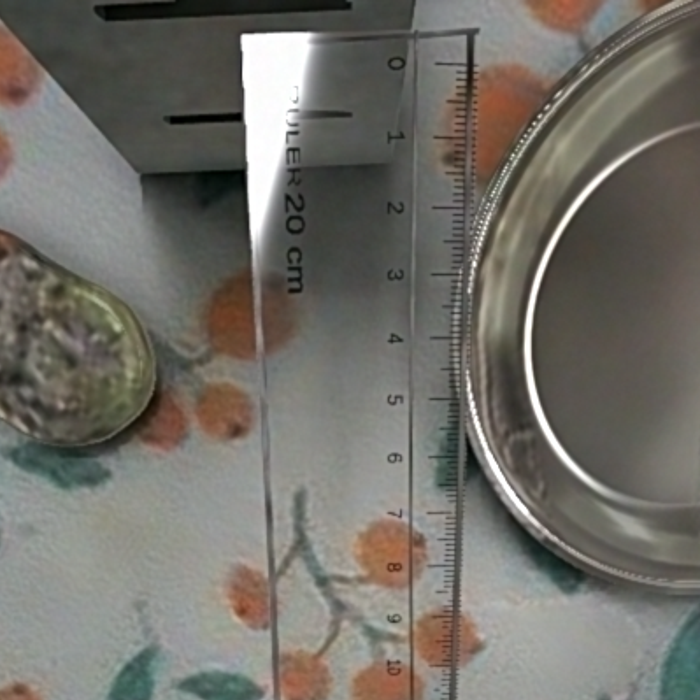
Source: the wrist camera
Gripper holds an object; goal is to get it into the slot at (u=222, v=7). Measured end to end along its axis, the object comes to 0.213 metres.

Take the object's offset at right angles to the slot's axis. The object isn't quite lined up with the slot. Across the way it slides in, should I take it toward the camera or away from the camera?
away
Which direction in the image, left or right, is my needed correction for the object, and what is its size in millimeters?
Left, 21 mm
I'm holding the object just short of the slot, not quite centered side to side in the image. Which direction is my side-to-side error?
Rightward.
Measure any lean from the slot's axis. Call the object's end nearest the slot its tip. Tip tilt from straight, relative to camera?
2° away from the camera.
